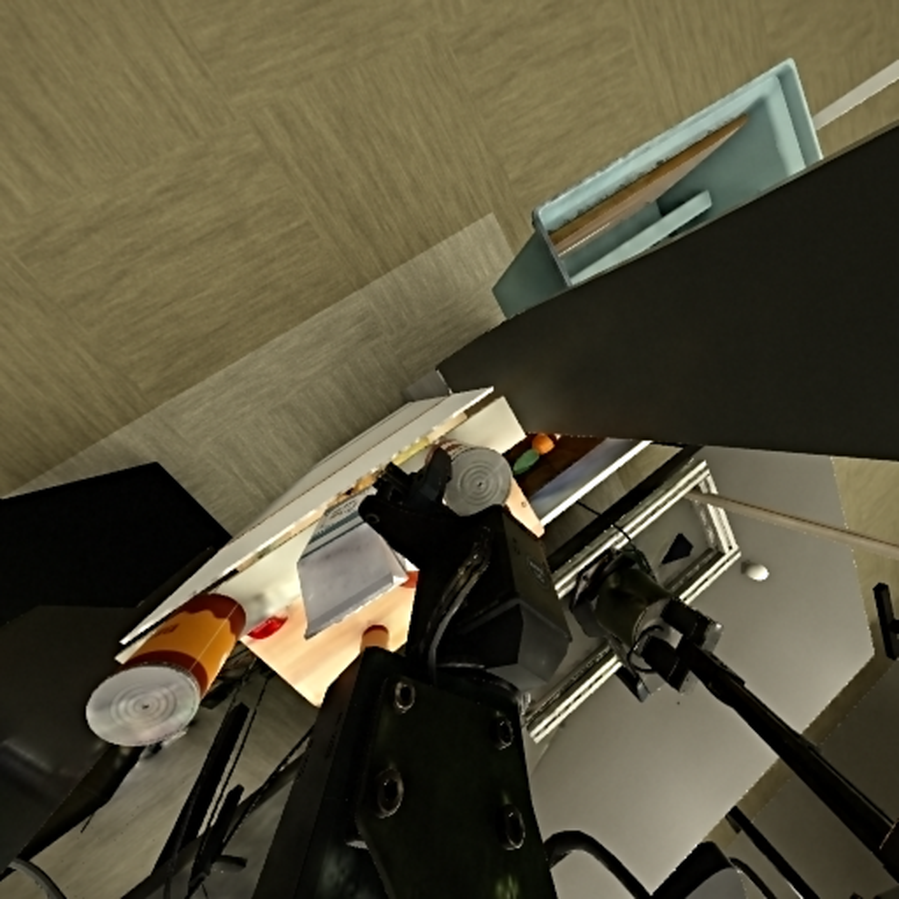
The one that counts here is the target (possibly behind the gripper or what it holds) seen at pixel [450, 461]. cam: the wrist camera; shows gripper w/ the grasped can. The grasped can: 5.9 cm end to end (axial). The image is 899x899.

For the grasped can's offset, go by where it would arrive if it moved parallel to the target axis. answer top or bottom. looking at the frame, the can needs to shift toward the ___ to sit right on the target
top
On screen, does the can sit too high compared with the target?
No
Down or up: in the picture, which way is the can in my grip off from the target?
down
